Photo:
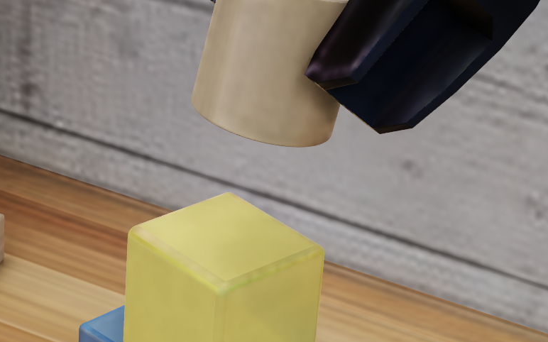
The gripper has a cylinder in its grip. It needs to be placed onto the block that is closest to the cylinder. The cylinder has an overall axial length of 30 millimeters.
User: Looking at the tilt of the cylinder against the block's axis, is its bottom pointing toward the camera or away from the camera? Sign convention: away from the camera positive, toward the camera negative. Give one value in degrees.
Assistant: -6

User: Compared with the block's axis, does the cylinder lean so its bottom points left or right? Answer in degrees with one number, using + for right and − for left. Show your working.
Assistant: Bottom at (261, 117)
20 mm back along its center line: (287, 21)
If it were straight, that would be at (268, 23)
The difference has a component of 18.3 px right
At about 5.26 px/mm, that's 18.3 / 5.26 = 3.5 mm
Its tail end leans asin(3.5 / 20) = 10° that way, so its bottom points left
So: -10

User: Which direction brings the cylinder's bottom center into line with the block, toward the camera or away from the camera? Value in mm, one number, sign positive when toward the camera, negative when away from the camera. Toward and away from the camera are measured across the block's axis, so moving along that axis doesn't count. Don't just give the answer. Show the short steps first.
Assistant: Bottom at (261, 117), block at (226, 235)
Gap along the axis ≈ 30.3 mm
Pushed straight on, it lands at (250, 252)
Its miss has a component of 14.8 px toward the camera
Scale that way ≈ 2.46 px/mm
Offset = 14.8 / 2.46 = 6.0 mm
So: -6.0
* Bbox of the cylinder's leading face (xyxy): [190, 88, 331, 148]
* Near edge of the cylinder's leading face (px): (261, 143)
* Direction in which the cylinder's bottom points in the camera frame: [-0.25, 0.89, 0.38]
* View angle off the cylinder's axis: 71 deg
